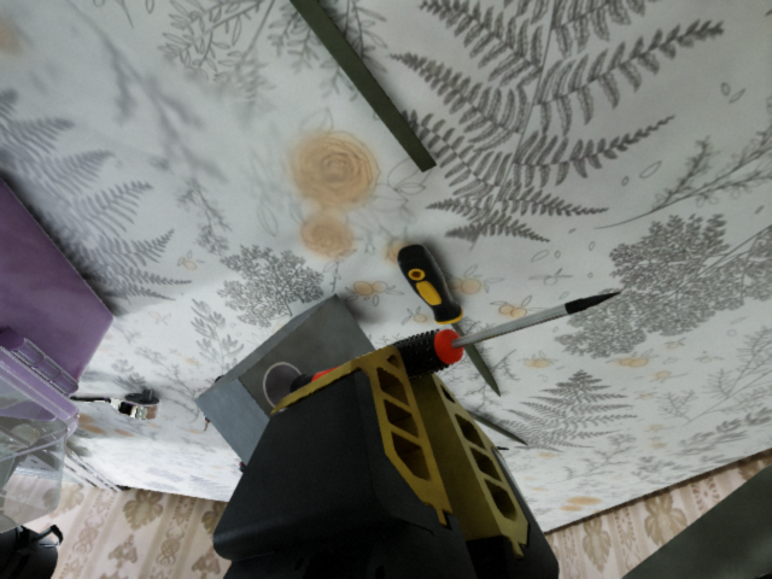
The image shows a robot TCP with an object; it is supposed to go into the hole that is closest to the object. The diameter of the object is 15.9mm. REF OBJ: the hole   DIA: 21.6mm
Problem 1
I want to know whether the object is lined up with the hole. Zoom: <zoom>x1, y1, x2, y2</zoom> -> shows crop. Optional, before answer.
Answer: <zoom>240, 330, 370, 460</zoom>
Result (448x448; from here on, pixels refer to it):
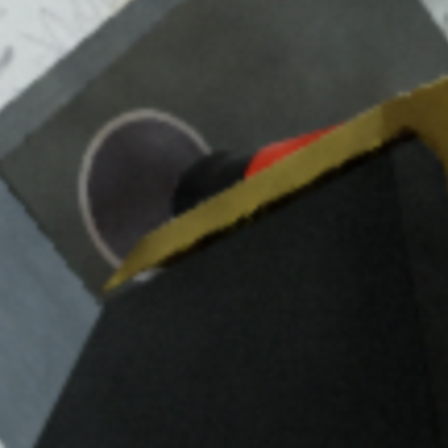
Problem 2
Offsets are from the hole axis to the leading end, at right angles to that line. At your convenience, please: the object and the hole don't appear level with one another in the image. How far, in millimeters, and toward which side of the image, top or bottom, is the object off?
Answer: Toward the bottom, 5.4 mm
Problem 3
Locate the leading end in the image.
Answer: (219, 213)
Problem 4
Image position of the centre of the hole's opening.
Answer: (155, 195)
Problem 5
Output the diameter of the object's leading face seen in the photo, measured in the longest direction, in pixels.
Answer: 120
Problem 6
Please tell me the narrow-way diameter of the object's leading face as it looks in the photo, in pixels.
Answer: 104
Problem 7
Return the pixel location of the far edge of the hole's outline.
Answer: (214, 172)
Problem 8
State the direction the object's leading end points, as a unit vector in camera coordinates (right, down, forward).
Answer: [-0.62, 0.32, 0.71]
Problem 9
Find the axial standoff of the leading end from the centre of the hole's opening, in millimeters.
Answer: 9.7
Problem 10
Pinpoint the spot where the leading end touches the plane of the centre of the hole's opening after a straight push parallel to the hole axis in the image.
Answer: (176, 229)
